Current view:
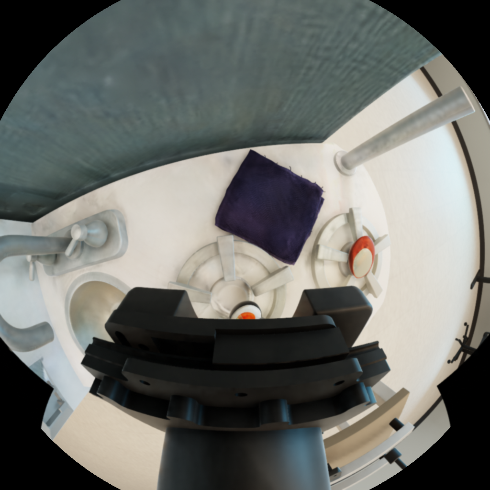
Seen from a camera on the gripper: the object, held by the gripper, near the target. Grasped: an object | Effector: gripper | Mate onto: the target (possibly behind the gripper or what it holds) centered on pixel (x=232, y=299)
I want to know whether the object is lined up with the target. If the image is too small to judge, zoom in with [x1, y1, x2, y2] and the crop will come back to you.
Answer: [200, 230, 300, 330]
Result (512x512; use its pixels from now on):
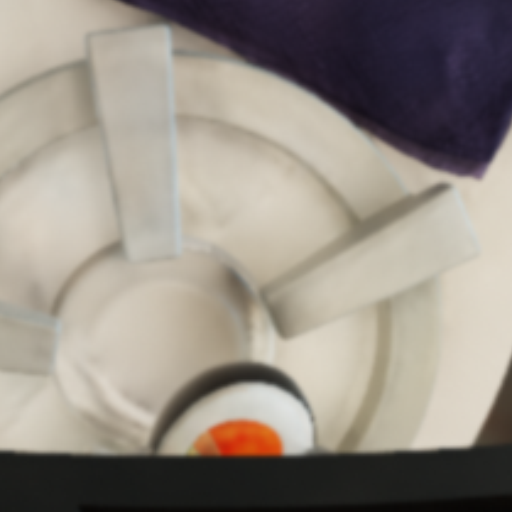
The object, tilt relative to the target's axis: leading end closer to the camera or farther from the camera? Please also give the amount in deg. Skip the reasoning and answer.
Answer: Farther, 10 deg
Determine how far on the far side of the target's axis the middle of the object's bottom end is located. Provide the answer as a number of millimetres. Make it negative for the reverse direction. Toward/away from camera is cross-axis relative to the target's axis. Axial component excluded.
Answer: 11
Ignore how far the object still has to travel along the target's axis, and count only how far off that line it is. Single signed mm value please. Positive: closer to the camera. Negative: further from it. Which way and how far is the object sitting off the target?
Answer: -11
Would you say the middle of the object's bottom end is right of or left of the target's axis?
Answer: Right
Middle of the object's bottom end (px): (226, 443)
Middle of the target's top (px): (164, 356)
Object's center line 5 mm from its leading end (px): (228, 449)
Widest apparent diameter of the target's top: 164 px
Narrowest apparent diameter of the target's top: 154 px
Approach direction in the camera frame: [-0.15, -0.01, 0.99]
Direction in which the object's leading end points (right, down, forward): [-0.09, 0.16, 0.98]
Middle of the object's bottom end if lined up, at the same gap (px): (177, 401)
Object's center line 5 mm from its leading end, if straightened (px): (230, 453)
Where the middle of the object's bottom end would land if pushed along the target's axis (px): (207, 393)
